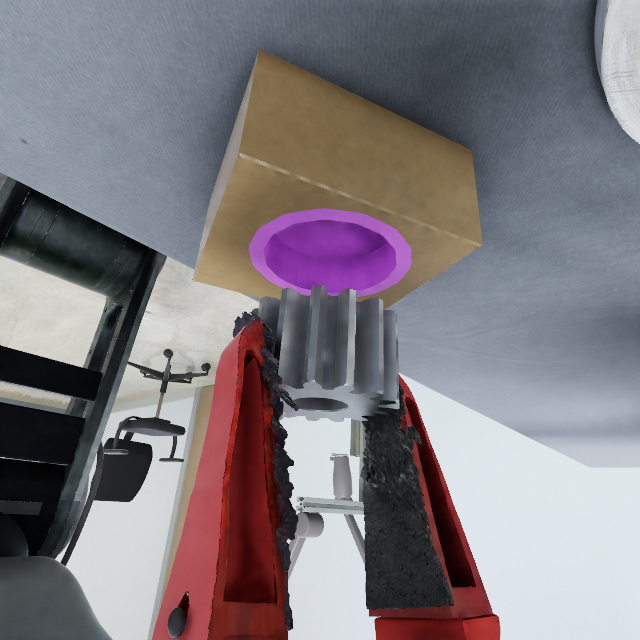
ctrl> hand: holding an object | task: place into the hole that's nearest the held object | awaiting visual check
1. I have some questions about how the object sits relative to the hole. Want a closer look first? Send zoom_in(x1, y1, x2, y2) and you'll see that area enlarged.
zoom_in(160, 160, 490, 490)
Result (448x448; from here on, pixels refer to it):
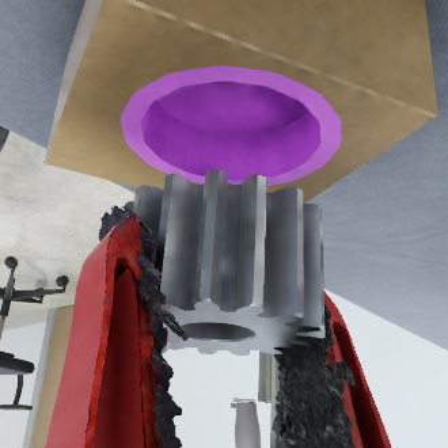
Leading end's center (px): [223, 218]
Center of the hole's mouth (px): [230, 138]
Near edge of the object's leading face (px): [227, 168]
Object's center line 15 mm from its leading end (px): [219, 284]
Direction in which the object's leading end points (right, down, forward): [0.06, -0.90, 0.43]
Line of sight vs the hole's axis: 58 degrees
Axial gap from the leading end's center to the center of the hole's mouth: 25 mm
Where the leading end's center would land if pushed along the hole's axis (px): [230, 121]
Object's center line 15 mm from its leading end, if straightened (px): [219, 285]

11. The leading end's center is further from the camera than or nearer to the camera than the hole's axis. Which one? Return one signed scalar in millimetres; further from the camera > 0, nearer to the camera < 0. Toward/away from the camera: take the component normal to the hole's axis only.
-7

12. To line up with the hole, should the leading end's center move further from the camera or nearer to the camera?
Further

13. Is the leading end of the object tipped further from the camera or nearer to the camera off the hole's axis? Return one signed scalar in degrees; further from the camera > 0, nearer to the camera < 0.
1
